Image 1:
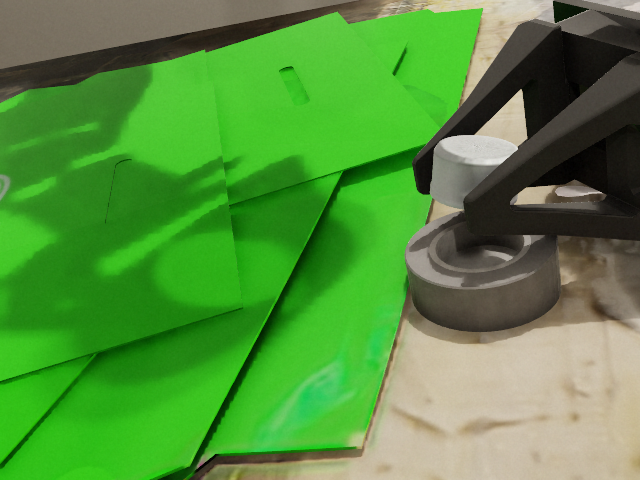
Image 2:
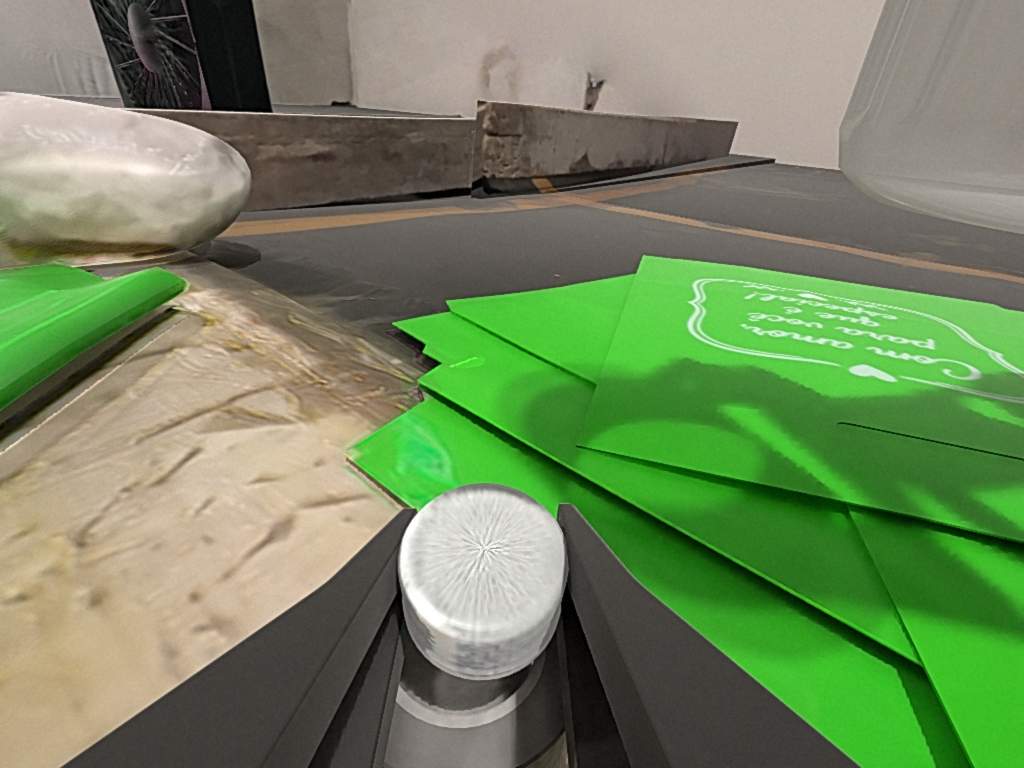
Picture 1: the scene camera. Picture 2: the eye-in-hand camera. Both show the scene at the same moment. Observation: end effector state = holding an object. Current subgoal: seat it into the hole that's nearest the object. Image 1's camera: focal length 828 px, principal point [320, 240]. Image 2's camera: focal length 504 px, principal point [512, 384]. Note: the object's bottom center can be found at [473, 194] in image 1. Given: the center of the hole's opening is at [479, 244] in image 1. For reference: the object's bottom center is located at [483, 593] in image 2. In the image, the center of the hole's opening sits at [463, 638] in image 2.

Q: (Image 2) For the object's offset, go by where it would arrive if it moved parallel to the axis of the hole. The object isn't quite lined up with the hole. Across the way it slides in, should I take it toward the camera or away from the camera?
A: away
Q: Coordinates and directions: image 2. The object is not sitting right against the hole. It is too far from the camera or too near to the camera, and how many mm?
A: Too near to the camera, by 2.8 mm.
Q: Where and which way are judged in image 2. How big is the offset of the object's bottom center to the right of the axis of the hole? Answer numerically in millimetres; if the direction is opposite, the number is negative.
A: +3.9
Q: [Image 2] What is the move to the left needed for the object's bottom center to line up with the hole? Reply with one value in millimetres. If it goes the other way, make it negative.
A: +3.9
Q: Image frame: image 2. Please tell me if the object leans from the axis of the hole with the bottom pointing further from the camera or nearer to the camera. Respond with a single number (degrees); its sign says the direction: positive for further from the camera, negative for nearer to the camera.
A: +13
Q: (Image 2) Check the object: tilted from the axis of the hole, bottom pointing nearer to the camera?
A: no
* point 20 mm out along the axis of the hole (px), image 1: [473, 197]
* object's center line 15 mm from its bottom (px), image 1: [477, 155]
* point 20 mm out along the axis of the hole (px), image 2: [464, 577]
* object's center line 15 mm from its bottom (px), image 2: [484, 556]
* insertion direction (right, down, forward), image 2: [-0.06, 0.87, 0.49]
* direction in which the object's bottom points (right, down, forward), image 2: [-0.05, 0.73, 0.68]
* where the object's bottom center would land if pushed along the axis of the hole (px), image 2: [480, 650]
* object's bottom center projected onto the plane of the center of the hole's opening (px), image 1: [478, 237]
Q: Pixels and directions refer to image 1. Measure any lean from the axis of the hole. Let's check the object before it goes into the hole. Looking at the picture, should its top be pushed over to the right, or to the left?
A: Left
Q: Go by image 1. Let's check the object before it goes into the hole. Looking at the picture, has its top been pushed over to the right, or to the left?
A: Right
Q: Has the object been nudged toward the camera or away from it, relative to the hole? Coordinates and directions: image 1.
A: Away from it
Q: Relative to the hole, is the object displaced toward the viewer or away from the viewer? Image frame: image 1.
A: Away from the viewer
